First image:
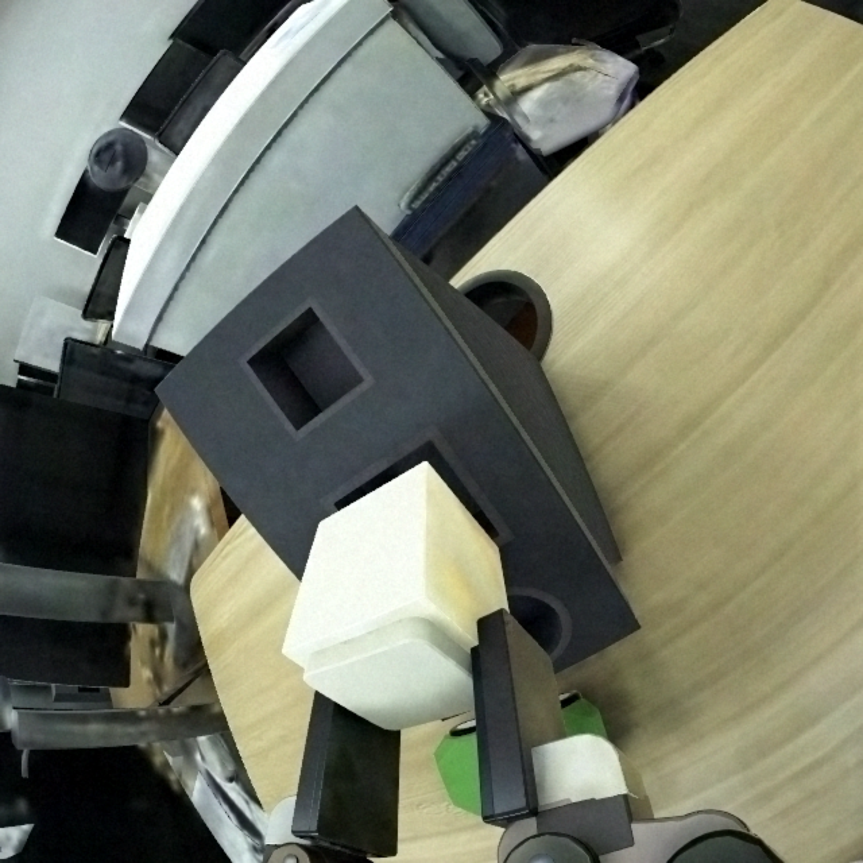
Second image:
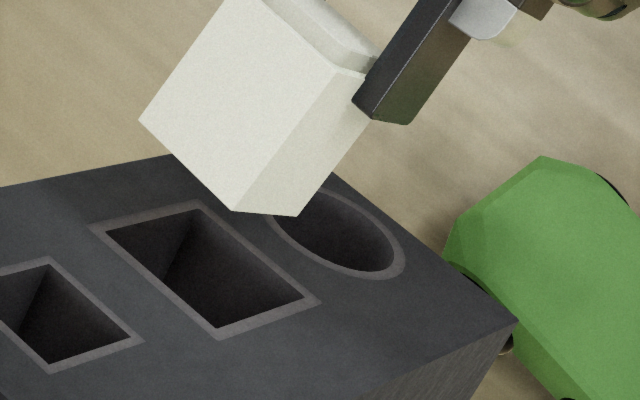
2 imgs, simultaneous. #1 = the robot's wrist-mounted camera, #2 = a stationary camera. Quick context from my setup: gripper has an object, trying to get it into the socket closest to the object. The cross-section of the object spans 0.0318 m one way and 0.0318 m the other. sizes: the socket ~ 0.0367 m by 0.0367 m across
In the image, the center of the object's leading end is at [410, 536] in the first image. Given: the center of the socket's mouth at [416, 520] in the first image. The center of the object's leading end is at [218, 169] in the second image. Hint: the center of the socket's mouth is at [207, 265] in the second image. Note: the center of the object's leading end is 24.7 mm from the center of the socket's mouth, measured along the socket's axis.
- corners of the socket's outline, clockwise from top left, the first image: [333, 503], [430, 439], [500, 535], [404, 588]
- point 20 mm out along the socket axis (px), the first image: [408, 554]
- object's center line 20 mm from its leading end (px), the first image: [406, 598]
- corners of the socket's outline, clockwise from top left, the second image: [103, 231], [198, 208], [305, 297], [216, 328]
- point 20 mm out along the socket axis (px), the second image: [242, 197]
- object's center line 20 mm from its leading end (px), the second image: [270, 100]
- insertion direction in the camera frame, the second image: [-0.43, 0.80, 0.41]
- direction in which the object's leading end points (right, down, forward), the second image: [-0.59, 0.77, 0.25]
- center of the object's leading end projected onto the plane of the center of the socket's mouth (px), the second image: [175, 255]
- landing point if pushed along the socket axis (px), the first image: [419, 496]
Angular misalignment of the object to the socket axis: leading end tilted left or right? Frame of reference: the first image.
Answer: left
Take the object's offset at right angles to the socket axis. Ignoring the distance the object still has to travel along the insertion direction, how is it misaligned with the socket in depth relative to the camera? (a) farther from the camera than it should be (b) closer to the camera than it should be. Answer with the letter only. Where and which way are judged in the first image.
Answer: b
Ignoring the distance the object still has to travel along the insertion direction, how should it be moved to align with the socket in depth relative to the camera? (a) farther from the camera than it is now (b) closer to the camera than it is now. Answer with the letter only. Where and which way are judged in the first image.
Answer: a
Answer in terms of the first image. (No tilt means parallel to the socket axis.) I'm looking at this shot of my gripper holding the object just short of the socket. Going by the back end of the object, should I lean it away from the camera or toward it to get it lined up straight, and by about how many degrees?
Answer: Toward the camera, 11.8°
